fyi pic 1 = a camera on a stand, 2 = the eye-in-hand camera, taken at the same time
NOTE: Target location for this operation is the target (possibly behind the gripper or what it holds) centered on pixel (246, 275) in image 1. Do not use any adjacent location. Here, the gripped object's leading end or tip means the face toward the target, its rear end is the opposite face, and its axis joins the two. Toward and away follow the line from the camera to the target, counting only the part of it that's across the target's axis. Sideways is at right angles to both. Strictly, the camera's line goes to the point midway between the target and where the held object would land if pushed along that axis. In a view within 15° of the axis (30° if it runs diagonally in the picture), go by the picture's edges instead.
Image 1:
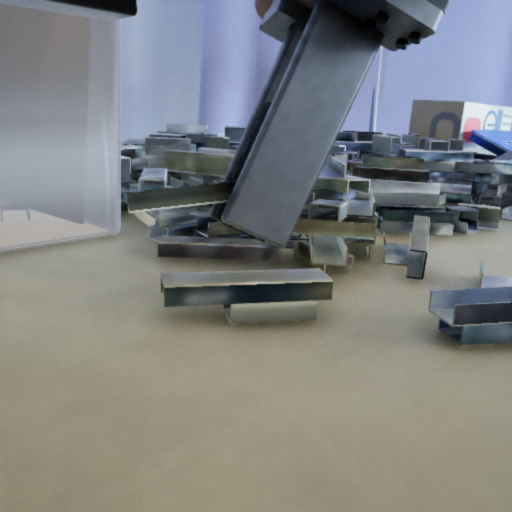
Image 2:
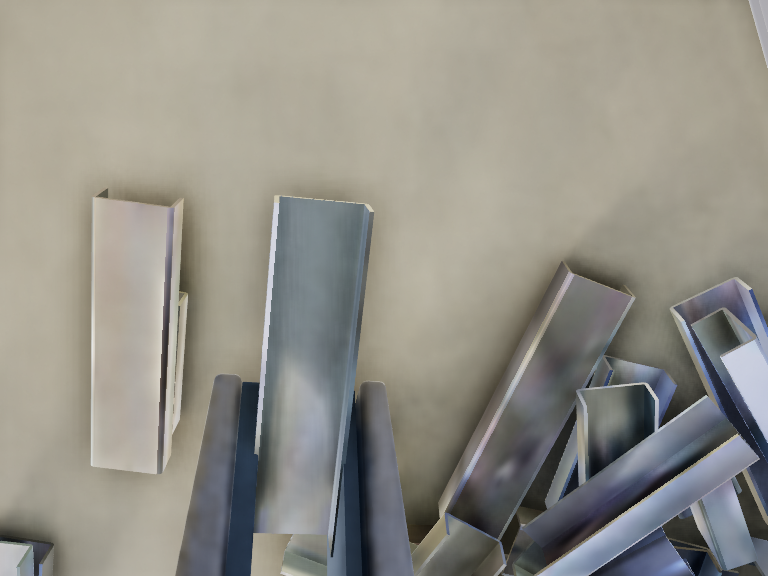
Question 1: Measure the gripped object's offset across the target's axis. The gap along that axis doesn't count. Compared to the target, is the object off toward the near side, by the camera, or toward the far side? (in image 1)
Toward the far side, 27.9 mm.
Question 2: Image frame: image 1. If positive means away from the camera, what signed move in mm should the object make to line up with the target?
-27.9 mm
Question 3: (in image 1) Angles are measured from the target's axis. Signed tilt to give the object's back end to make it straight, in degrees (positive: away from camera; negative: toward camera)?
-6°
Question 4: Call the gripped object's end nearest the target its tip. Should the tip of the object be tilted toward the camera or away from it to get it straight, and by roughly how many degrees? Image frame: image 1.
Away from the camera, 6°
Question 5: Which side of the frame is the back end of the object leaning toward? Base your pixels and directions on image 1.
Left
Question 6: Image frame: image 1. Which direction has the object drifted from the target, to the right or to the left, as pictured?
It has drifted to the left.
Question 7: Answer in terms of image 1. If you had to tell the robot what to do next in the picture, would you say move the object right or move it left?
I'd say move it right.
